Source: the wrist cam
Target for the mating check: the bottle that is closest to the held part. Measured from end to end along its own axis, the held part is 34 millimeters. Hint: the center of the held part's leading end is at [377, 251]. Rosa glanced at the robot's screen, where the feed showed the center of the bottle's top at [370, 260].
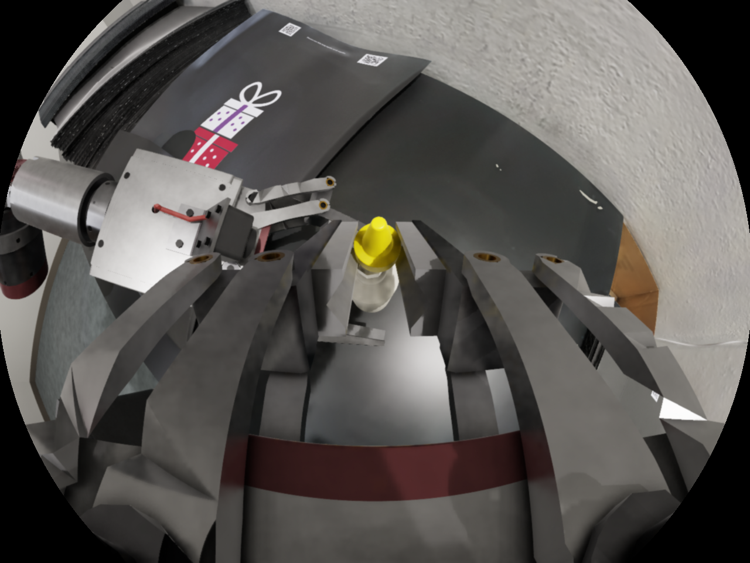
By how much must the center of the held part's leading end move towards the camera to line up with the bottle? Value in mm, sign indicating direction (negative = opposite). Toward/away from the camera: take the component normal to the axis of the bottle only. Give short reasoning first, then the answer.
Bottom at [377, 251], bottle at [370, 260]
Gap along the axis ≈ 8.5 mm
Pushed straight on, it lands at [376, 256]
Its miss has a component of 3.7 px further from the camera
Scale that way ≈ 1.97 px/mm
Offset = 3.7 / 1.97 = 1.9 mm
Answer: +1.9
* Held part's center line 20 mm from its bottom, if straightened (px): [378, 236]
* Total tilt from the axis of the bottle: 0°
